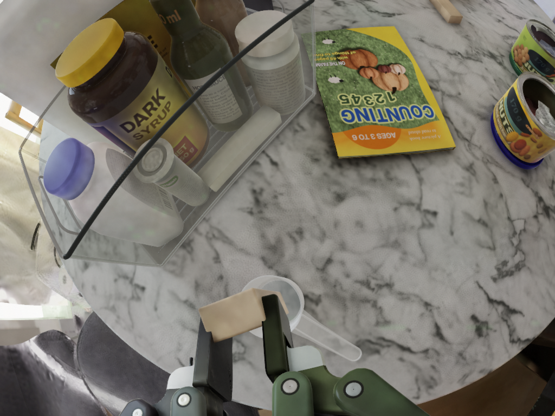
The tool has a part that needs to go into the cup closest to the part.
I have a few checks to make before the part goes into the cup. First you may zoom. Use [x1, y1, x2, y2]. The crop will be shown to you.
[180, 230, 320, 370]
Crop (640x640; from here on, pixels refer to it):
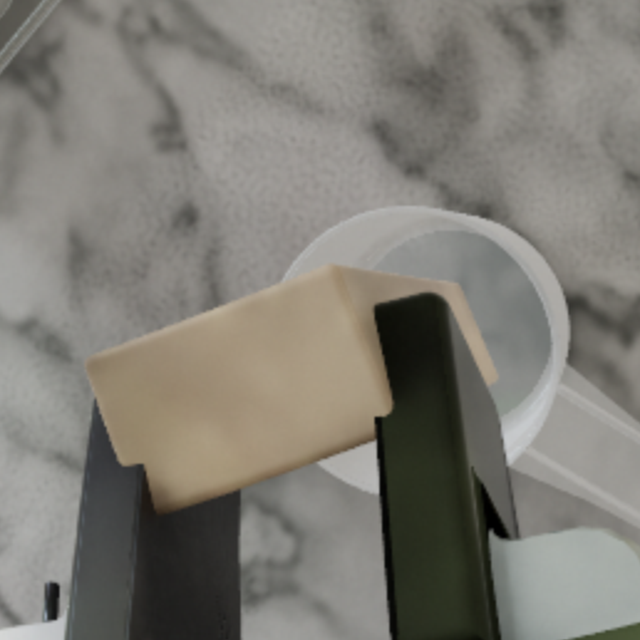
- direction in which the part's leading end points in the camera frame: [0.15, 0.32, 0.94]
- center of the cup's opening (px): (409, 354)
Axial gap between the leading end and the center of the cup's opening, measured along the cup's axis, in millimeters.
Can't tell exactly from nearly end-on: about 8 to 29 mm. A side view would settle it.
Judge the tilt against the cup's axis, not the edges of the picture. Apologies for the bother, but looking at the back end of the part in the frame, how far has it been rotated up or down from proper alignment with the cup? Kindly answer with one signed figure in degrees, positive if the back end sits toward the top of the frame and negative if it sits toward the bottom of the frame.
+4°
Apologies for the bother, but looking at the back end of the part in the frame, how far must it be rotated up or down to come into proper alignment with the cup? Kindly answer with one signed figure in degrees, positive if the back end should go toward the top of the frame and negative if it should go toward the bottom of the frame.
-4°
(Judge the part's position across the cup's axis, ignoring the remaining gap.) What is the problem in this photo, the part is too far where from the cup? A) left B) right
B
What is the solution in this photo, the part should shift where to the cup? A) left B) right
A
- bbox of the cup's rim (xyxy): [271, 214, 552, 492]
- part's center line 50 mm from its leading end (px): (310, 381)
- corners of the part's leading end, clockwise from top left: (300, 344), (459, 281), (500, 380), (339, 442)
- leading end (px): (399, 363)
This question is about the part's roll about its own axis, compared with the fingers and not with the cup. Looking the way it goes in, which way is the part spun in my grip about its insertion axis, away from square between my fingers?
Counterclockwise
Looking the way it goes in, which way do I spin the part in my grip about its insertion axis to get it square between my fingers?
Clockwise
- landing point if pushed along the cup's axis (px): (420, 350)
